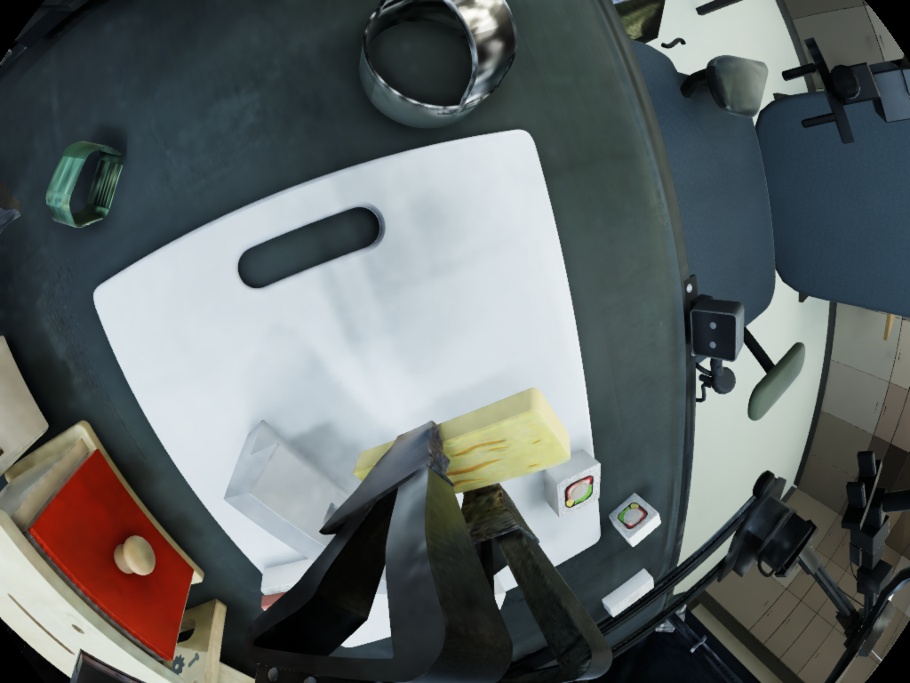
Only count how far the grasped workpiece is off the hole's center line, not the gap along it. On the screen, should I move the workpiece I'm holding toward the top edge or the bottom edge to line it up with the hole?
bottom

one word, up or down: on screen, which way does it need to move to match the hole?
down

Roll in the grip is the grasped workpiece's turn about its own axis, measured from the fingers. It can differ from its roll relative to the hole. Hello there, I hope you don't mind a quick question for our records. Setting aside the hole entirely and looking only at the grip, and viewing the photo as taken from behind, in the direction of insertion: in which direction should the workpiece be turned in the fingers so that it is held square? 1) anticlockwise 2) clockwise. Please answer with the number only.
1

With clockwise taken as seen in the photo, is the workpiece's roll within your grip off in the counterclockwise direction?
No

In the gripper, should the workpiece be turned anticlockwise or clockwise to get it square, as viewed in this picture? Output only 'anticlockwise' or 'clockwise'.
anticlockwise
